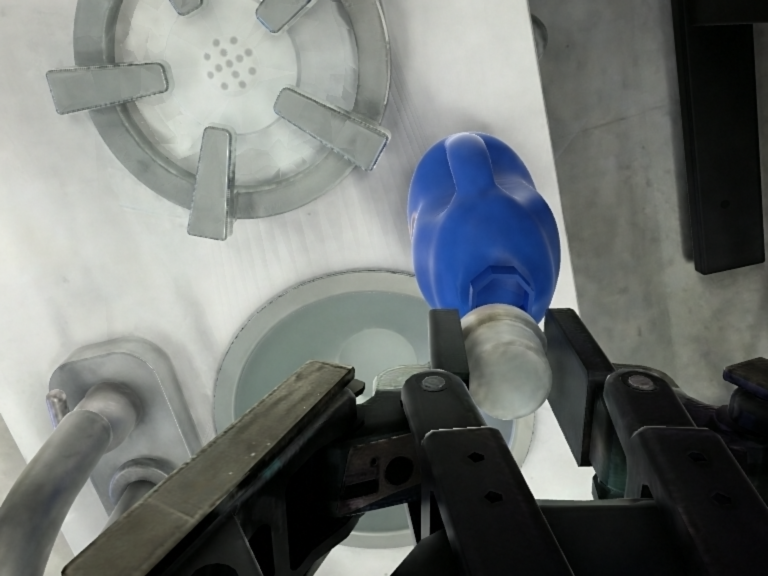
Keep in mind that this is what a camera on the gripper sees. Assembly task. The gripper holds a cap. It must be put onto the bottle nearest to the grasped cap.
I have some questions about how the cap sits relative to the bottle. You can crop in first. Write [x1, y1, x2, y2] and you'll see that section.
[380, 230, 570, 420]
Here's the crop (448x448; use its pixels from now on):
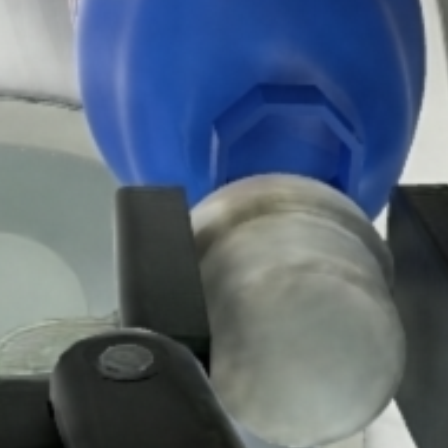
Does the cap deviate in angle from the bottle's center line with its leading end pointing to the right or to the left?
Left
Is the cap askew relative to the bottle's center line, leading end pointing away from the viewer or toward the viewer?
Away
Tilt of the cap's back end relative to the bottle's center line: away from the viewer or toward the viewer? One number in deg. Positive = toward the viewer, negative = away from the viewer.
+7.0
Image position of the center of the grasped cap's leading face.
(272, 280)
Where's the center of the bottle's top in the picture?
(288, 172)
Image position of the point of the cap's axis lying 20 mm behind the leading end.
(301, 344)
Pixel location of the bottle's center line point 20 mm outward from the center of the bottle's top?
(311, 237)
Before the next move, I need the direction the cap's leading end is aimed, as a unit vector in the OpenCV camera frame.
[0.02, -0.23, 0.97]
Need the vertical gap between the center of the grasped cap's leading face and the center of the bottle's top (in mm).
31.2 mm
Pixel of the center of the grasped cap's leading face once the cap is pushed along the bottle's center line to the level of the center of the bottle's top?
(242, 173)
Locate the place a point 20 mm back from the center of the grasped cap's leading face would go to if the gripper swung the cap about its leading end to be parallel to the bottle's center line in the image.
(298, 369)
